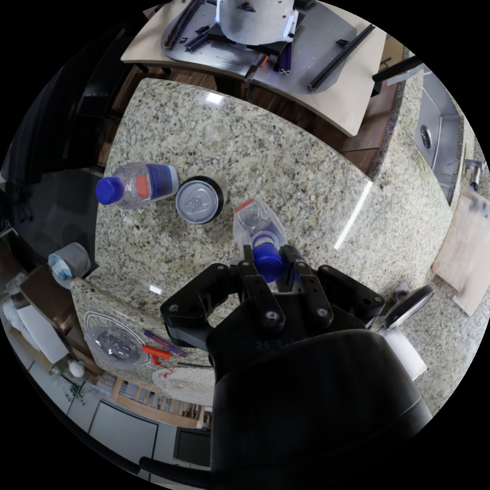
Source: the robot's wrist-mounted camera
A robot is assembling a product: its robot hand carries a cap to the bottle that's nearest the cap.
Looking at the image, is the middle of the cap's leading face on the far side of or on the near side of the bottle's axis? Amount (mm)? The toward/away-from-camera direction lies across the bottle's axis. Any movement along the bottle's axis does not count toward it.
far side, 2 mm
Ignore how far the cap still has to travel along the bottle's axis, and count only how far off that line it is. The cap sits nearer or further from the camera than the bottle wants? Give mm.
Further, 2 mm.
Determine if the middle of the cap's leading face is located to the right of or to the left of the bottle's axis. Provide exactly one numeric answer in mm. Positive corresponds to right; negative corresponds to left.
-4
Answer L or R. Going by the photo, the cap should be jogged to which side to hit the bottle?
R
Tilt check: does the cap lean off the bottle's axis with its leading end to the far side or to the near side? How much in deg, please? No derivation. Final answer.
near side, 2°
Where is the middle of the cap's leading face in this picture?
(264, 257)
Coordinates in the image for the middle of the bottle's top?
(266, 252)
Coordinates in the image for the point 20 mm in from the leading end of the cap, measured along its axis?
(267, 268)
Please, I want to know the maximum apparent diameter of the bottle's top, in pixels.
25 px
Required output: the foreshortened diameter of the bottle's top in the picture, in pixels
22 px
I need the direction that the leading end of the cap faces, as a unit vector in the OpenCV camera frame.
[-0.06, -0.41, 0.91]
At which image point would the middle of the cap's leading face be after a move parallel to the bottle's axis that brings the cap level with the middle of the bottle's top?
(263, 255)
